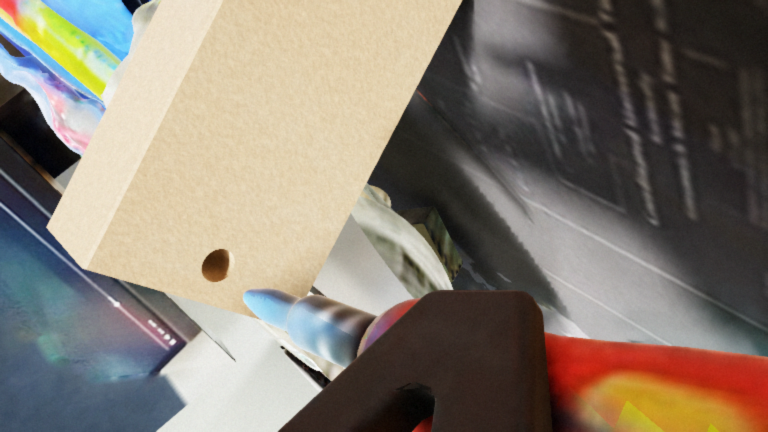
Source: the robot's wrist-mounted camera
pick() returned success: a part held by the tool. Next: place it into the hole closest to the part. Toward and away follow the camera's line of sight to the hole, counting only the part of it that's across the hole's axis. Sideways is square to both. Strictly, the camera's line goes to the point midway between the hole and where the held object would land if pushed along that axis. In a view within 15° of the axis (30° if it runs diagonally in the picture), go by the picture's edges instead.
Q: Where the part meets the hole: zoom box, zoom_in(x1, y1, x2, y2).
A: zoom_in(120, 142, 410, 432)
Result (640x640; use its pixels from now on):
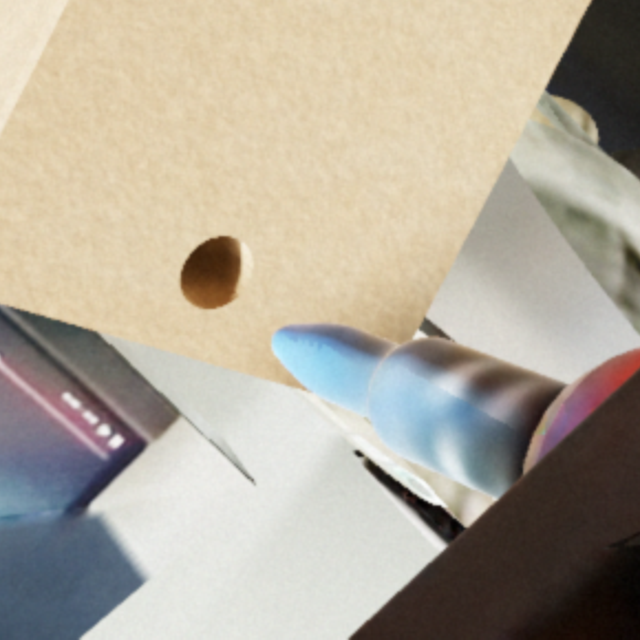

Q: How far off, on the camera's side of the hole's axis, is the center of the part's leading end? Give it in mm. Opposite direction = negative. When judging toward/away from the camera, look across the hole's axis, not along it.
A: +3.5

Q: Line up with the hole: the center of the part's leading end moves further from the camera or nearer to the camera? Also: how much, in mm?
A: 3.5 mm further

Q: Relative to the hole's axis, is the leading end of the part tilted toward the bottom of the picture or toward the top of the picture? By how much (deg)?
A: 11.6 deg down

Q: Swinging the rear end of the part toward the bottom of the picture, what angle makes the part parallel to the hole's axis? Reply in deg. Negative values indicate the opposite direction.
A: +11.6

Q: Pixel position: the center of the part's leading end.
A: [279, 338]

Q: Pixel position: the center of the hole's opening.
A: [216, 272]

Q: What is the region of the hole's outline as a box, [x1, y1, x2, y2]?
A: [180, 236, 252, 309]

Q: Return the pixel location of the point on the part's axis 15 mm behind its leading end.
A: [409, 391]

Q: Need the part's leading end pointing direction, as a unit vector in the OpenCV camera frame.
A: [-0.70, -0.17, 0.70]

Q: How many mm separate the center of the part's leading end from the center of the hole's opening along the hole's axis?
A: 15.4 mm

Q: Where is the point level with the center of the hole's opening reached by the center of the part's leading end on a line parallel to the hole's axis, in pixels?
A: [184, 255]

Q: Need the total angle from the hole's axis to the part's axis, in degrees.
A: 12.0
